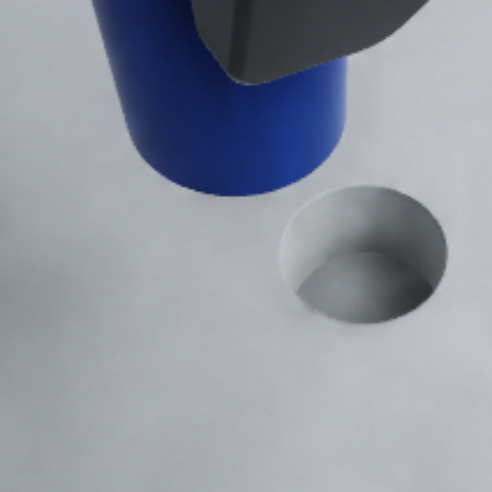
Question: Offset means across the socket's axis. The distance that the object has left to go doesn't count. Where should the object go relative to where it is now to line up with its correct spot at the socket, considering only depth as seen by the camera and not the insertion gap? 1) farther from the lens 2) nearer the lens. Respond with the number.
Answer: 1
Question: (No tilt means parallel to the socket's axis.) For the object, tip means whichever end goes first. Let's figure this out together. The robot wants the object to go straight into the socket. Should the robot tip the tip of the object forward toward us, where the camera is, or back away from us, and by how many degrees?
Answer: Forward toward us, 3 degrees.
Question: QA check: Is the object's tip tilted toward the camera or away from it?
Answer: The tip is tilted 3° away from the camera.
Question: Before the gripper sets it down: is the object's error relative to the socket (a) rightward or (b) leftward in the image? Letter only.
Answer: b
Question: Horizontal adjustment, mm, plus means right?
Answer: 10 mm
